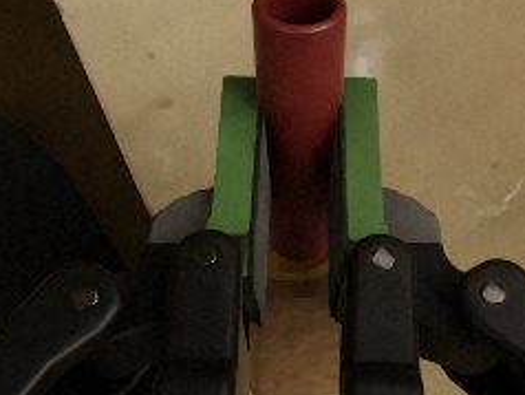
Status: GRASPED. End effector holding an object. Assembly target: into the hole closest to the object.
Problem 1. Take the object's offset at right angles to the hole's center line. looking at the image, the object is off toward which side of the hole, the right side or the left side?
the right side

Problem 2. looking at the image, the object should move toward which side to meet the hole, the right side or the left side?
the left side

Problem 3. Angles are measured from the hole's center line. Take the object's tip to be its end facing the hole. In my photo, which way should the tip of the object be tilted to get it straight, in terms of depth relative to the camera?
Toward the camera
